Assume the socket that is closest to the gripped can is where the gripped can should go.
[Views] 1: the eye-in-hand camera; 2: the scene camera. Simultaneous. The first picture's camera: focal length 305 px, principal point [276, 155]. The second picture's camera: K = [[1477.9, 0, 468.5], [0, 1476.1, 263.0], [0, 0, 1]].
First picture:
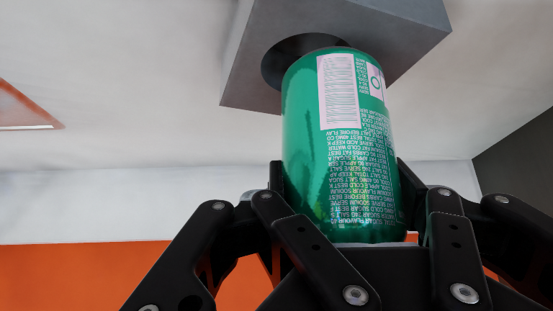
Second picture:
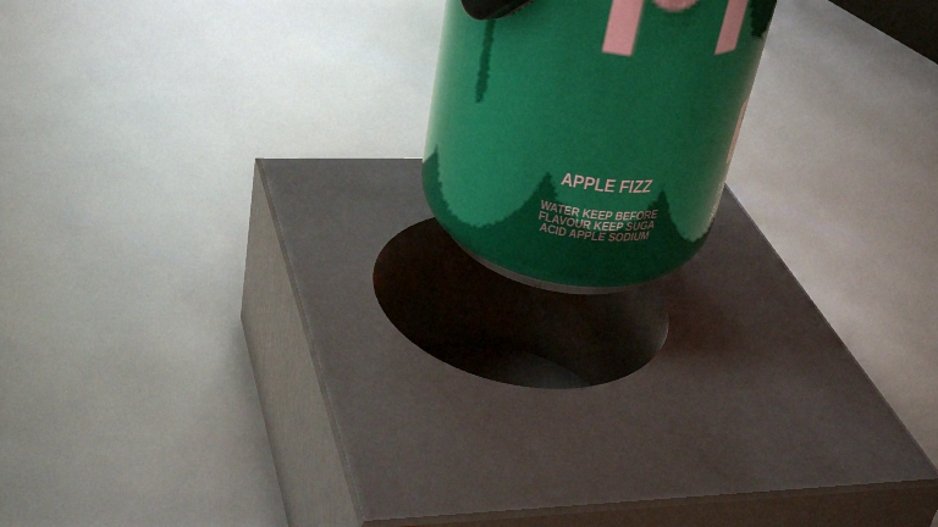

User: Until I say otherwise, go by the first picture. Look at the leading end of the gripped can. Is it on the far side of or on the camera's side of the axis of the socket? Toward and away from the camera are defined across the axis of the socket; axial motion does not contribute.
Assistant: camera's side
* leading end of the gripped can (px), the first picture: [330, 74]
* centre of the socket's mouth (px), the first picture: [307, 68]
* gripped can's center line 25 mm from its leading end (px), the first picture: [333, 111]
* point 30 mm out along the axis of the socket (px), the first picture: [311, 110]
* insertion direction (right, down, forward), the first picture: [-0.03, -0.92, 0.39]
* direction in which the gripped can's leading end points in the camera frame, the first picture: [0.01, -0.92, 0.38]
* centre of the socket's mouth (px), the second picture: [521, 292]
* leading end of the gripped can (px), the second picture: [560, 223]
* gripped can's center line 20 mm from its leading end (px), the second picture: [578, 136]
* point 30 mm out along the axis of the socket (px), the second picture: [551, 160]
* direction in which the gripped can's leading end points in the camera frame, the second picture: [-0.14, 0.80, 0.58]
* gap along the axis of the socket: 9 mm
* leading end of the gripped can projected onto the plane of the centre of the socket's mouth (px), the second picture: [551, 262]
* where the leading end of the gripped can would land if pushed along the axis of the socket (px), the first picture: [328, 61]
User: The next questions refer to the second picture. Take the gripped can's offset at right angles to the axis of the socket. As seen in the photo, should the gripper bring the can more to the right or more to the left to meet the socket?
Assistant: It should bring it more to the left.
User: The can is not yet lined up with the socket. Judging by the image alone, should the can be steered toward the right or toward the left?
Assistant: Toward the left
